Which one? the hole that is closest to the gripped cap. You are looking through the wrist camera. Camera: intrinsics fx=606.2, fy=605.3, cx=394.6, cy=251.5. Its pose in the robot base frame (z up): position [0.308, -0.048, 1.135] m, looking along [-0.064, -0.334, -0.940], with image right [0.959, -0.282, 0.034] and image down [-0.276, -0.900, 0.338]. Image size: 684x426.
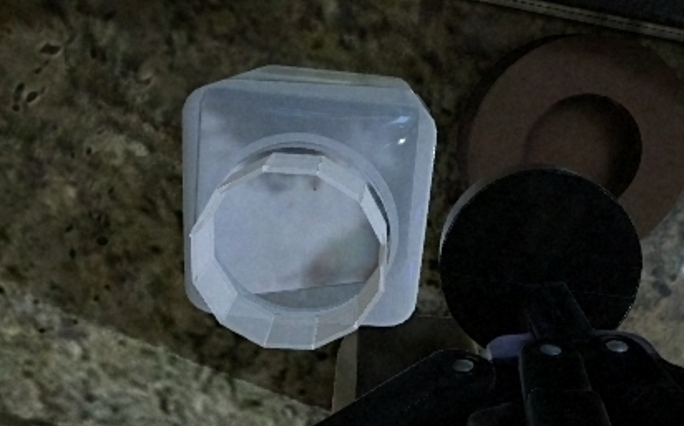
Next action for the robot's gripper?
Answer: Swing the gripped cap's tail end 6 degrees right and 6 degrees down in the image, pivoting on its leading end. Move the gripped cap 47.3 mm right and 10.6 mm up in the image. Then slide it straight in.
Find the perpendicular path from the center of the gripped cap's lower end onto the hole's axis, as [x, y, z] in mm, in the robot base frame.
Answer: [48.4, -3.1, 0.0]
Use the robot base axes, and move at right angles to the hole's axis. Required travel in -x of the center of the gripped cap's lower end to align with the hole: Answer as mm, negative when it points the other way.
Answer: -48.4
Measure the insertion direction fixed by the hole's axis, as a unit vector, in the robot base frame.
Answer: [0.00, 0.00, -1.00]
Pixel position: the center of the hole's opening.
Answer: (581,156)
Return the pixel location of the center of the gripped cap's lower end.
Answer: (529,253)
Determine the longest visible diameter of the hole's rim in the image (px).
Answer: 128 px
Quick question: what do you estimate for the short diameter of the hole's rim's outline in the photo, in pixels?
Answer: 114 px
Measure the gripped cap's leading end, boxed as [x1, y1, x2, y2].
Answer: [440, 163, 621, 336]
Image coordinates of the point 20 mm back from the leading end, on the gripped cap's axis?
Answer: (539,269)
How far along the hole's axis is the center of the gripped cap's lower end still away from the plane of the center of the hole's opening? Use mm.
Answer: 99.0 mm
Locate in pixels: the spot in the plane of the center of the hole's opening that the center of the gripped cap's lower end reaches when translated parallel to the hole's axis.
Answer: (477,180)
